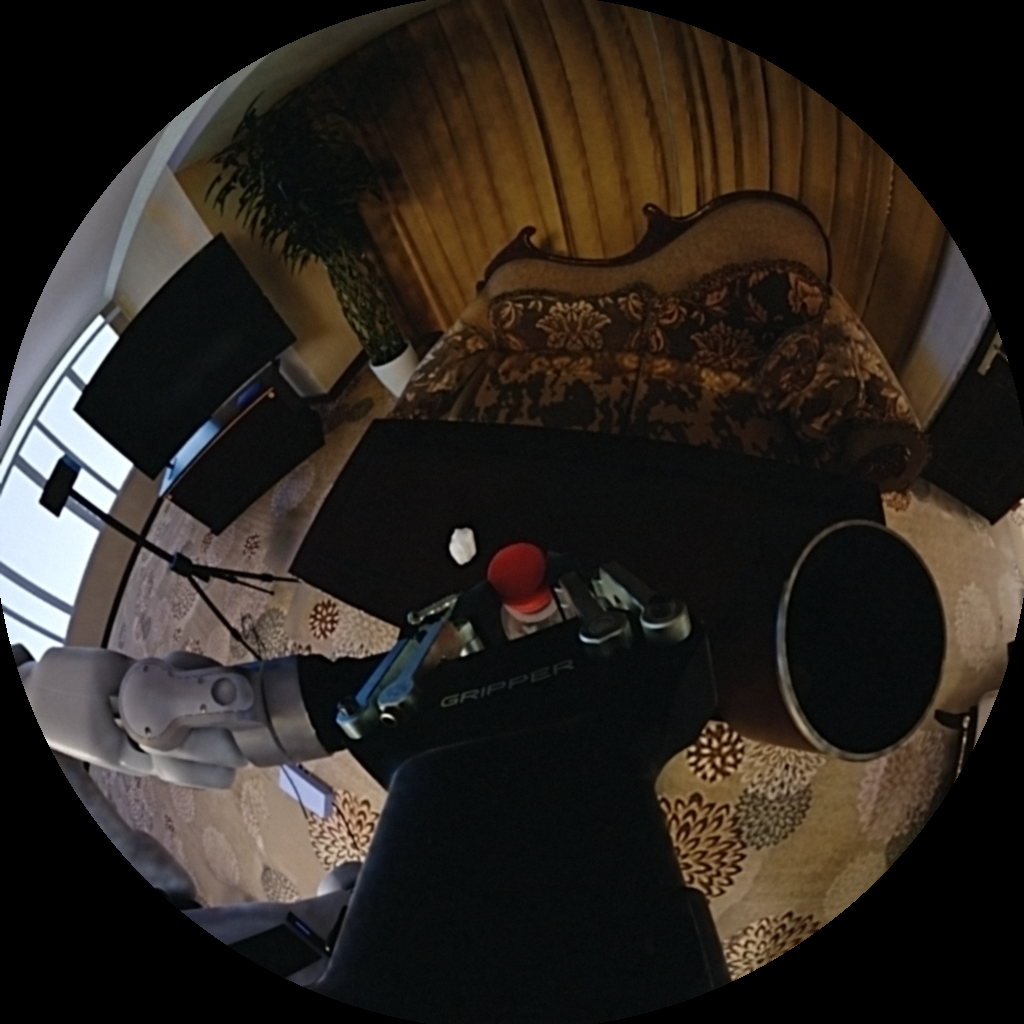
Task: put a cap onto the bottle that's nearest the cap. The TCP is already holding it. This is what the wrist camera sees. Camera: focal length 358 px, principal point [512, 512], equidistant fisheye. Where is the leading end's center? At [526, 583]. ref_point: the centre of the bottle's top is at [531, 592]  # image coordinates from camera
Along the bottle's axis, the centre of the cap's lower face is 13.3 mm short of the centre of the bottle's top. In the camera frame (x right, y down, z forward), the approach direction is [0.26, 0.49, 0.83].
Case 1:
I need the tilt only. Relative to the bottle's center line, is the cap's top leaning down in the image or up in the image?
Up
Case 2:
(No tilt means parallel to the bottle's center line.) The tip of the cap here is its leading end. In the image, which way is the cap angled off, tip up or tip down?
Tip down
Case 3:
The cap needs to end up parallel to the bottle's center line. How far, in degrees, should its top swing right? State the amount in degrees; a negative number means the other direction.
+2
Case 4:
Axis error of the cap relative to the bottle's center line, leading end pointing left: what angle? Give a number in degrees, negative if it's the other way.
-2
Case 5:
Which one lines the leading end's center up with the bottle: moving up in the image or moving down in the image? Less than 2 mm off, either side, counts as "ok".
ok
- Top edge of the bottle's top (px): [530, 564]
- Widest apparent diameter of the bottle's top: 60 px
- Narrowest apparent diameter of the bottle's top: 55 px
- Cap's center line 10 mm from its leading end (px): [521, 576]
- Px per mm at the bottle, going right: 1.8
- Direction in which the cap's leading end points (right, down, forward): [0.29, 0.53, 0.80]
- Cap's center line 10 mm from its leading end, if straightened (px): [521, 577]
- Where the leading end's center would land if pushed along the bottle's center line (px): [531, 591]
